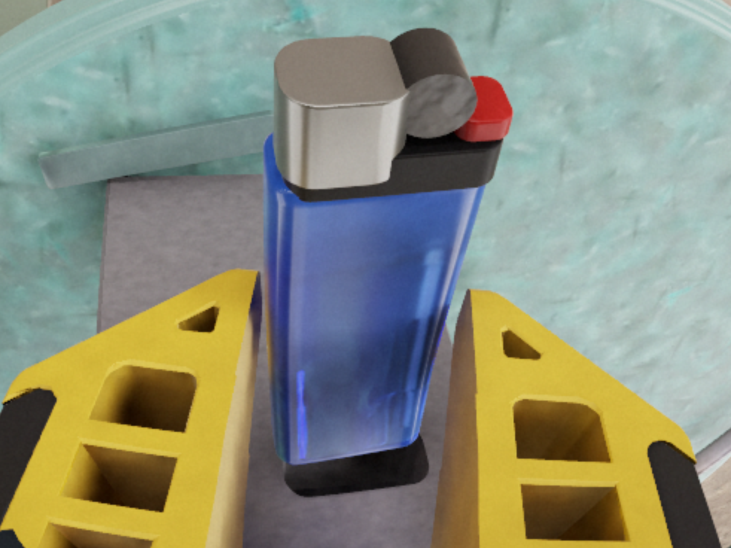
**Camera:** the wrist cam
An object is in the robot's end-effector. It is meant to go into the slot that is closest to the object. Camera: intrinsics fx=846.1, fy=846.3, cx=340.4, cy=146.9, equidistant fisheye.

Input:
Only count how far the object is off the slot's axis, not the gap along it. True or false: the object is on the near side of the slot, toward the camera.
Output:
True

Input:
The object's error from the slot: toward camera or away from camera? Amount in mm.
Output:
Toward camera, 3.5 mm.

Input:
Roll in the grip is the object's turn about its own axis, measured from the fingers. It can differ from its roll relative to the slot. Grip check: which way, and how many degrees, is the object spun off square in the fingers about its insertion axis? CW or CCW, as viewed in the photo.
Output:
CCW 14°

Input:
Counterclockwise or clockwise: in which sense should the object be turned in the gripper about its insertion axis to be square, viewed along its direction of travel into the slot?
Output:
Clockwise

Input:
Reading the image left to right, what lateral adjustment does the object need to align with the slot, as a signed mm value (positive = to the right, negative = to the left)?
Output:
+2.9 mm

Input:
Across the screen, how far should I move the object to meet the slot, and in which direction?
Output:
2.9 mm to the right

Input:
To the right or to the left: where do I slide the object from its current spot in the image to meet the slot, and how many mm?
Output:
To the right, 2.9 mm

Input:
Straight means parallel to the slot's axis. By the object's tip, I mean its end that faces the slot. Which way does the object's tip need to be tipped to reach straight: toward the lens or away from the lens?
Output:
Toward the lens, by 7°.

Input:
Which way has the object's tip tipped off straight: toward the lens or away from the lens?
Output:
Away from the lens, by 7°.

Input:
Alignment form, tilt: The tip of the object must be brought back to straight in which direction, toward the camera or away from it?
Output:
The tip must be brought back 7° toward the camera.
